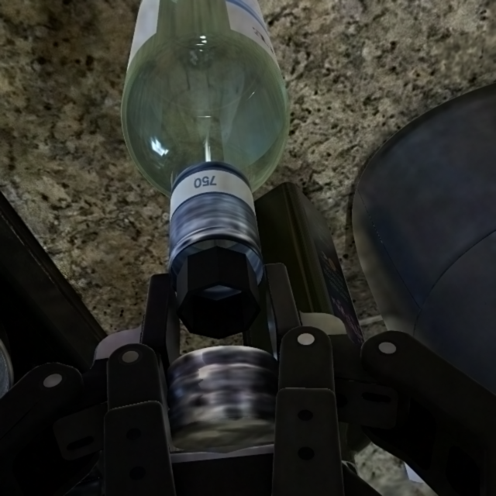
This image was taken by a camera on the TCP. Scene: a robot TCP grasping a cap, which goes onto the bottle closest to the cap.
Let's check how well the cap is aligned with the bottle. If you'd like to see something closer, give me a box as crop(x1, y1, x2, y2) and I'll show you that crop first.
crop(110, 250, 350, 490)
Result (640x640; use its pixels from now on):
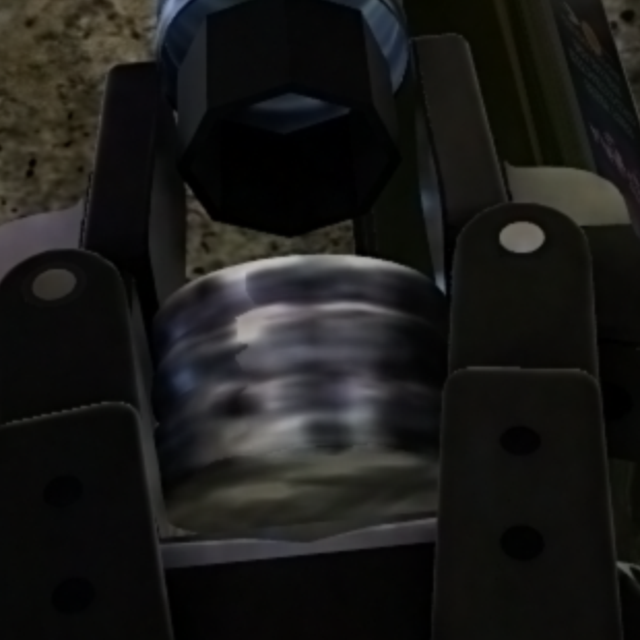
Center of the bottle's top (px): (290, 163)
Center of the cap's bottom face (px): (301, 315)
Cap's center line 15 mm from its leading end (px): (310, 466)
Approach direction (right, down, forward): [-0.09, -0.65, 0.76]
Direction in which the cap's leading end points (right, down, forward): [-0.08, -0.82, 0.56]
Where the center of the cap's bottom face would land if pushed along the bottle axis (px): (292, 179)
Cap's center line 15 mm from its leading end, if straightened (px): (309, 448)

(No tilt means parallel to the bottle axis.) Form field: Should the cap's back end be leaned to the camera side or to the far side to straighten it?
The back end should be leaned 15° to the camera side.

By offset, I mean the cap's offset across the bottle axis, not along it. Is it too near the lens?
No

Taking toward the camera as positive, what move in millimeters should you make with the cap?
3 mm
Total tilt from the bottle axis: 15°
